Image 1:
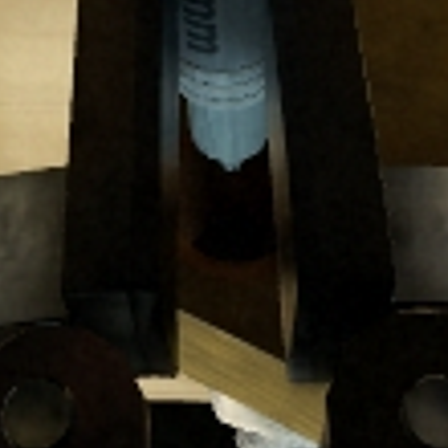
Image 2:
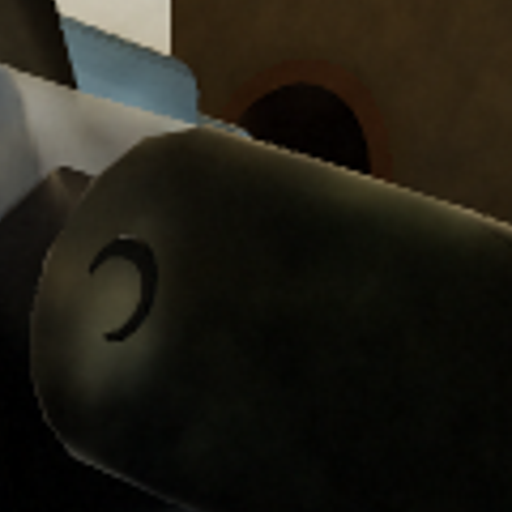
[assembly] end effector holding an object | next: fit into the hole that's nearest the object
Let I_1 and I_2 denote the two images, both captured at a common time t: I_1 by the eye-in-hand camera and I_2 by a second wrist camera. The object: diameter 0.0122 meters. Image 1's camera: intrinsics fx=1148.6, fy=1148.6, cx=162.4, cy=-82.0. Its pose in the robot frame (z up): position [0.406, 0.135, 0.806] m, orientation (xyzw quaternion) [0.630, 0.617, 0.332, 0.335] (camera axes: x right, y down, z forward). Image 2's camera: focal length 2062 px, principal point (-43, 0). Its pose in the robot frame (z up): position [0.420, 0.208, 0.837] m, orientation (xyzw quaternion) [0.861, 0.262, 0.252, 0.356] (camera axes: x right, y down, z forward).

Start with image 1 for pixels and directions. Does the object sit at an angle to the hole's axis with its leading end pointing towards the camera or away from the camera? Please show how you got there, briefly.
If it were straight, the object would be seen about 22° from end-on
It's seen about 27° from end-on
Its rear end leans 27 - 22 = 5° away from the camera, so its leading end points towards the camera
Final answer: Towards

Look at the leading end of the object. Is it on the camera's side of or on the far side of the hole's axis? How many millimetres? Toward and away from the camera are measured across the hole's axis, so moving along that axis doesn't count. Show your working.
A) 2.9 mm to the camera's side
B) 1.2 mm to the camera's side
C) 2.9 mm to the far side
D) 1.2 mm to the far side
Image 1: leading end at (232, 164), hole at (236, 196)
Image 2: leading end at (248, 150), hole at (287, 185)
Let g be the gap along the axis, d the offset away from image 1's camera, and s the offset to the right in image 1
s ≈ -0.2 mm
In image 1 it looks 3.6 mm out along the axis: 0.34 g + 0.94 d = 3.6
In image 2 it looks 3.4 mm out along the axis: 0.69 g + 0.54 d - 0.48 s = 3.4
Solving: g = 2.5 mm, d = 2.9 mm
Final answer: C
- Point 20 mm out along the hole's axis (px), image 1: (232, 128)
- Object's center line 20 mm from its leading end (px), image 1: (227, 76)
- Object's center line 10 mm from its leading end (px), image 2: (148, 113)
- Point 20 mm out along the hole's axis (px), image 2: (90, 132)
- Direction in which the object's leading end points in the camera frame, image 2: [0.79, 0.30, 0.53]
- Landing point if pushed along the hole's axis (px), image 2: (271, 157)
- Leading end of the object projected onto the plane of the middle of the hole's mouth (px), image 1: (232, 172)

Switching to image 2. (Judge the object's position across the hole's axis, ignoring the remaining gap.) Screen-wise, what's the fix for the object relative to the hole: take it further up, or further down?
Take it further down on the screen.

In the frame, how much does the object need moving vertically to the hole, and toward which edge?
1.8 mm, toward the bottom edge
